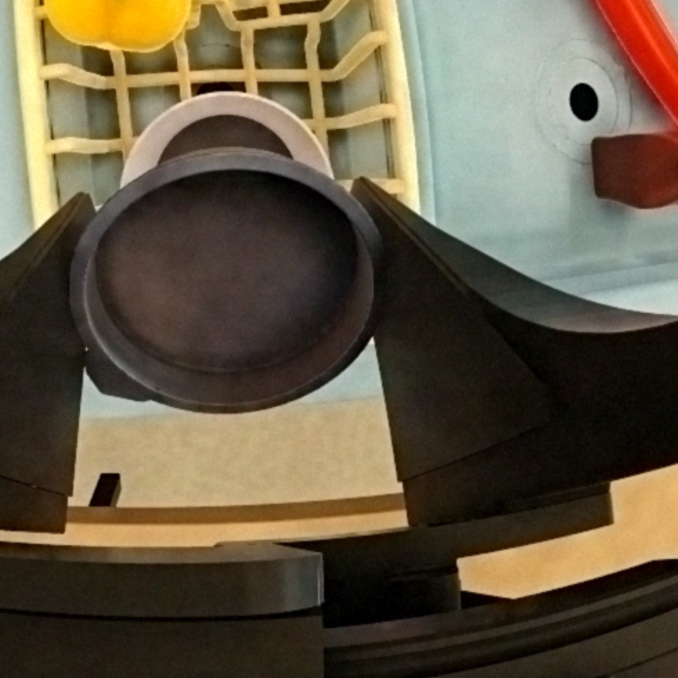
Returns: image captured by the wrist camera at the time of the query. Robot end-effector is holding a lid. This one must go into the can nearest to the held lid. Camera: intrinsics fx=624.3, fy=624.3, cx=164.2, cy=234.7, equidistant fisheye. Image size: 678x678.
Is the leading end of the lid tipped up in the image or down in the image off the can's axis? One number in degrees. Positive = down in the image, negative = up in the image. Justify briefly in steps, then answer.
Leading end at [227, 271]
10 mm back along its center line: [229, 298]
If it were straight, that would be at [228, 280]
The difference has a component of 19.5 px down in the image
At about 4.79 px/mm, that's 19.5 / 4.79 = 4.1 mm
Its rear end leans asin(4.1 / 10) = 24° that way, so its leading end points up in the image
Final answer: -24
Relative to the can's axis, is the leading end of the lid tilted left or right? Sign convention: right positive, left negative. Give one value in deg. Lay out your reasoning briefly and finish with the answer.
Leading end at [227, 271]
10 mm back along its center line: [229, 298]
If it were straight, that would be at [228, 280]
The difference has a component of 2.0 px right
At about 4.89 px/mm, that's 2.0 / 4.89 = 0.4 mm
Its rear end leans asin(0.4 / 10) = 2° that way, so its leading end points left
Final answer: -2
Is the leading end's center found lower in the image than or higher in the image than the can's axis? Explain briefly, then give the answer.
Leading end at [227, 271], can at [228, 200]
Gap along the axis ≈ 41.7 mm
Pushed straight in, it lands at [225, 245]
Its miss has a component of 44.6 px down in the image
Scale that way ≈ 3.51 px/mm
Offset = 44.6 / 3.51 = 12.7 mm
Final answer: lower
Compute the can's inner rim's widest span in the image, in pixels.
211 px
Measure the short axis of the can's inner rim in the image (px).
207 px
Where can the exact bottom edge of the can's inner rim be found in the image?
[226, 304]
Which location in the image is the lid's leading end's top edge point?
[232, 146]
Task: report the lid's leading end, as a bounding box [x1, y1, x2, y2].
[93, 146, 359, 370]
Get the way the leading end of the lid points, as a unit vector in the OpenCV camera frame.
[0.04, -0.51, 0.86]
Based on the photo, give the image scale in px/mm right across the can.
3.5
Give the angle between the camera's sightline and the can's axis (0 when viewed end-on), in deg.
4 degrees
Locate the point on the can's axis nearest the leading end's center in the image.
[230, 213]
